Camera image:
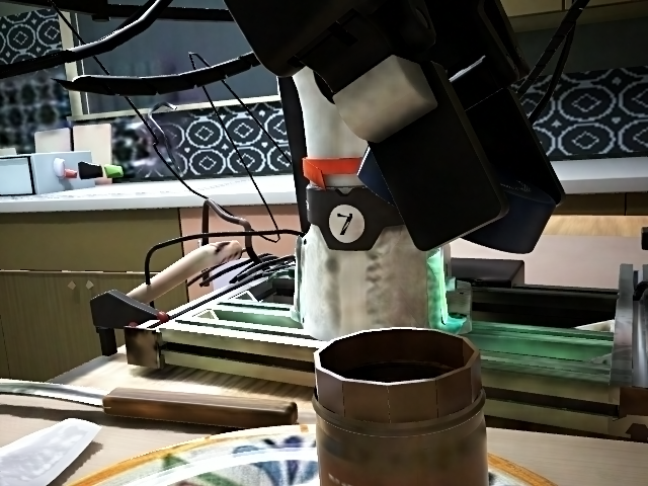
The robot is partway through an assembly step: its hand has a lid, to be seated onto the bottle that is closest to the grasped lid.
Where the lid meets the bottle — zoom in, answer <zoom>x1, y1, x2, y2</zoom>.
<zoom>220, 86, 620, 486</zoom>
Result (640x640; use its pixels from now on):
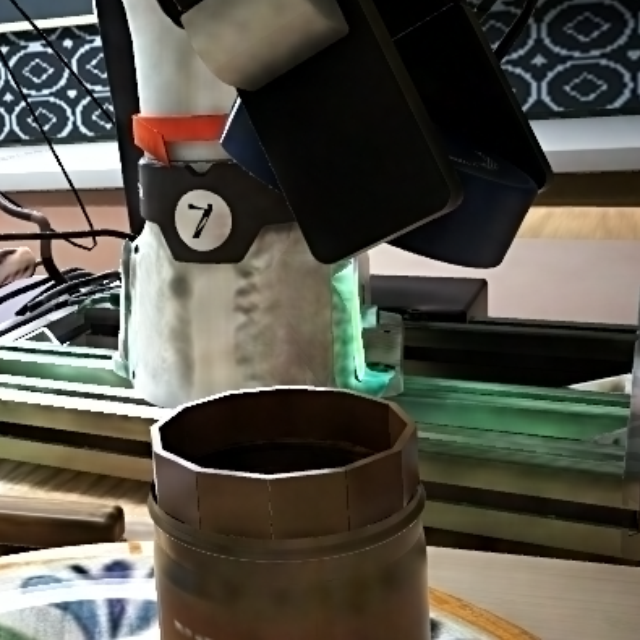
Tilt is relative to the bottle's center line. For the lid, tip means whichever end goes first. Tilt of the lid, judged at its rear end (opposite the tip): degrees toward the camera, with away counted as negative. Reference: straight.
7°
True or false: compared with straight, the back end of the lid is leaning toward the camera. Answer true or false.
true
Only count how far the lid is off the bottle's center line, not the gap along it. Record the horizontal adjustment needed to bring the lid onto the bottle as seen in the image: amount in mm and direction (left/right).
15 mm left
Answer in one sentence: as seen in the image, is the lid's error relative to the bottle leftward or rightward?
Its error is rightward.
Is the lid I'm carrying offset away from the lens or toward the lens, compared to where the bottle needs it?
It's offset away from the lens.
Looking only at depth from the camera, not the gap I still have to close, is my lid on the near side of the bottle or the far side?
It's on the far side.
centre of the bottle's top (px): (279, 424)
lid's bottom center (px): (358, 194)
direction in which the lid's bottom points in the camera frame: [-0.36, 0.88, 0.32]
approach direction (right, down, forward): [0.07, 0.98, 0.16]
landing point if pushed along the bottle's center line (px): (365, 407)
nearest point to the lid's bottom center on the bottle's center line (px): (268, 205)
